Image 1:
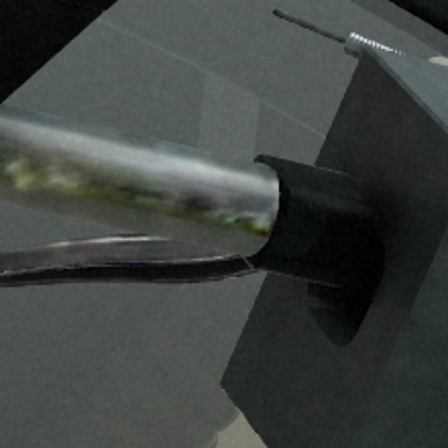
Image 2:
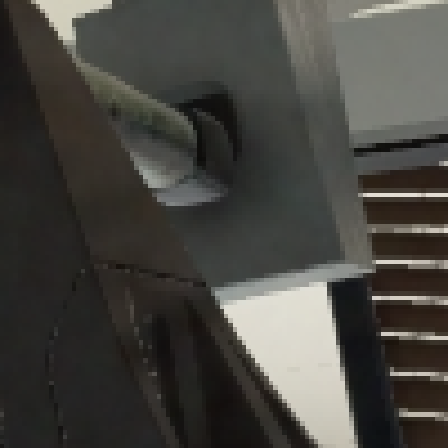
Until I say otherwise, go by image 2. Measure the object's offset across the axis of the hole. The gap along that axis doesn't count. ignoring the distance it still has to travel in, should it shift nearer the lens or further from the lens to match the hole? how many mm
further from the lens, 4.1 mm

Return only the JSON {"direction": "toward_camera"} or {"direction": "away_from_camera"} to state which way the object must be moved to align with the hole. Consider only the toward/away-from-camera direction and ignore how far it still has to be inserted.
{"direction": "away_from_camera"}

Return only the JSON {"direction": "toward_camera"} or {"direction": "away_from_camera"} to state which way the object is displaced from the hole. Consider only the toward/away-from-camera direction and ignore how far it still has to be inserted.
{"direction": "toward_camera"}

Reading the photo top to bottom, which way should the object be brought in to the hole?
Toward the top

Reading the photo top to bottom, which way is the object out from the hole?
Toward the bottom
